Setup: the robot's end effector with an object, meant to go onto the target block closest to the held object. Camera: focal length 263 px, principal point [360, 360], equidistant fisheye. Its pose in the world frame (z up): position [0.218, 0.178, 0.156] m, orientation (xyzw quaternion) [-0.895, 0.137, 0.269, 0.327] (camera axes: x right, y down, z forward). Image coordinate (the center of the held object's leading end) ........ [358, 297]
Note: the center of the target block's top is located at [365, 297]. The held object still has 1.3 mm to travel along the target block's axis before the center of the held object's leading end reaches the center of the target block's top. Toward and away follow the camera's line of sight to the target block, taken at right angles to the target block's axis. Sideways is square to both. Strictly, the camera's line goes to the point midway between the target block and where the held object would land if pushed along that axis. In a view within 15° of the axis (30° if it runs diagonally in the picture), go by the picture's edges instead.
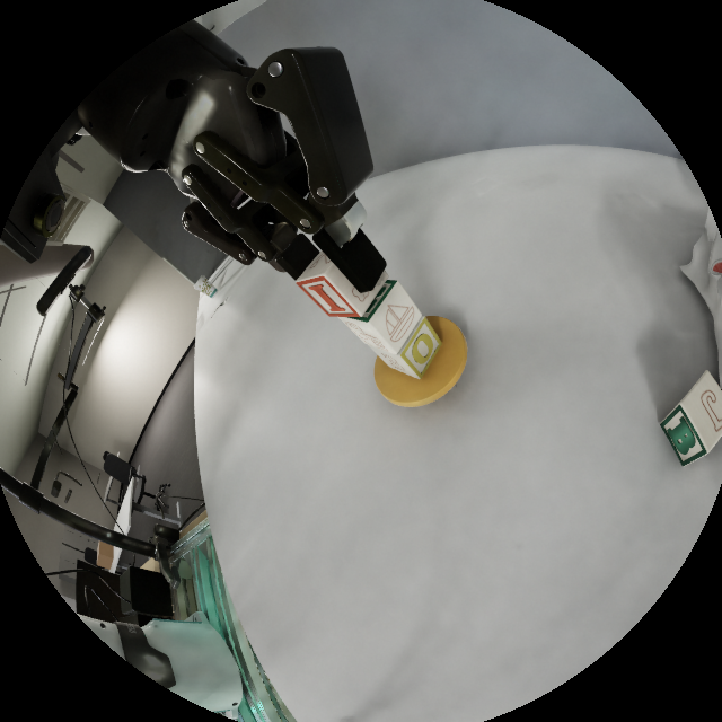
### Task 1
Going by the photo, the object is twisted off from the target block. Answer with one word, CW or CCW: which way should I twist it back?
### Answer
CW
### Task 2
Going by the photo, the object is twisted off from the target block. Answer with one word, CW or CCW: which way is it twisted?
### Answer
CCW
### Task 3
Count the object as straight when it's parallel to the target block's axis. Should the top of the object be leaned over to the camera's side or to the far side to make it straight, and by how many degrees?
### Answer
To the camera's side, 3 degrees.
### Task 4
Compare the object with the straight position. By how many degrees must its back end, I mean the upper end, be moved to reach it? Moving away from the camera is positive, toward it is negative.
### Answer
-3°
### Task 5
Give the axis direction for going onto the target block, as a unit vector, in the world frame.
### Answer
[0.00, 0.00, -1.00]
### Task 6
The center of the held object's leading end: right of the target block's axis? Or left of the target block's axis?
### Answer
Left
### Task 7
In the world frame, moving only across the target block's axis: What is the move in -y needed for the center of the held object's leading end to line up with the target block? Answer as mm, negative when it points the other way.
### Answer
+2.2
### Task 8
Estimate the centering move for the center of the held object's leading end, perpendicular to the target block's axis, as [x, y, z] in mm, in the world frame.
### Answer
[3.6, -2.2, 0.0]
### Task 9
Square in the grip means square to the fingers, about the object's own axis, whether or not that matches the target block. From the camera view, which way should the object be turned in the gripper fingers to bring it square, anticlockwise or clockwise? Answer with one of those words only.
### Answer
anticlockwise
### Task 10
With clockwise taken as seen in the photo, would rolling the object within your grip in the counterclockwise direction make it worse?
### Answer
No
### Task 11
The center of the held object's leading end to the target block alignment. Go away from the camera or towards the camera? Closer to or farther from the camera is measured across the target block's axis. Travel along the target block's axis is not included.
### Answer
Towards
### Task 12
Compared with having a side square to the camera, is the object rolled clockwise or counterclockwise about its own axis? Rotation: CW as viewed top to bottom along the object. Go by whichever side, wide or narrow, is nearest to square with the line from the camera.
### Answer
Counterclockwise
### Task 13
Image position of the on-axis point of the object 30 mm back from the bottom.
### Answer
[324, 258]
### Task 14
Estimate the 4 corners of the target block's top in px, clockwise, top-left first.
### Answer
[364, 277], [399, 279], [367, 323], [335, 315]
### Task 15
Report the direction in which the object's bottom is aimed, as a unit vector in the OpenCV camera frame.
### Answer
[0.58, 0.56, 0.60]
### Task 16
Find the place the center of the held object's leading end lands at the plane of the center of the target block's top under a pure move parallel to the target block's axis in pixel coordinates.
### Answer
[360, 298]
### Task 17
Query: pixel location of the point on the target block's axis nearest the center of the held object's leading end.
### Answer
[364, 296]
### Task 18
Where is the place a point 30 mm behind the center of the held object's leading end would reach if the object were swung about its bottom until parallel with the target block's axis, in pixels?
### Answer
[324, 259]
